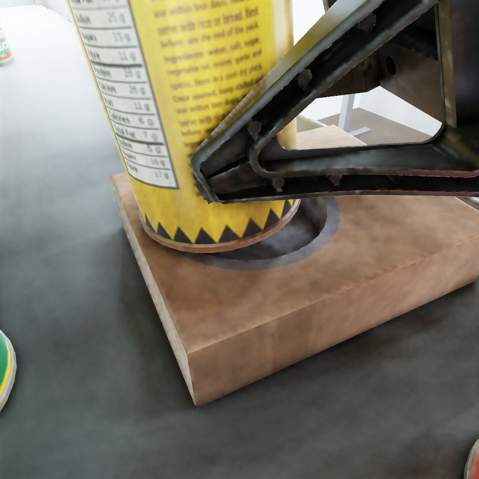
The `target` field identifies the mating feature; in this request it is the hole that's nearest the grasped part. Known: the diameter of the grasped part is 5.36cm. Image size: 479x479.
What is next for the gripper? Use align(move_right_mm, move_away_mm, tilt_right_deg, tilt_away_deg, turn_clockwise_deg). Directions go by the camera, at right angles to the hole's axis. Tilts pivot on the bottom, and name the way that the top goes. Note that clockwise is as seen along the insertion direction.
align(9.1, 2.3, 6, 0, 0)
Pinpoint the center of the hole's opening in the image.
(247, 206)
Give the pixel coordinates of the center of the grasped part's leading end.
(220, 200)
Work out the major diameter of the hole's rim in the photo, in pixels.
159
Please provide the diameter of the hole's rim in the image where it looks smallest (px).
92
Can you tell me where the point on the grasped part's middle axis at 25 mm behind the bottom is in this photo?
(207, 130)
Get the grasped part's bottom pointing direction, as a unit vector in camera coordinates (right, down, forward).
[0.12, 0.76, 0.63]
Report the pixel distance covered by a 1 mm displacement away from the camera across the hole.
1.6
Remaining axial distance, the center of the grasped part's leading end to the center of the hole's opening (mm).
4.5 mm
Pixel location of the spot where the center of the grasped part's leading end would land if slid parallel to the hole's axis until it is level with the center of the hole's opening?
(220, 211)
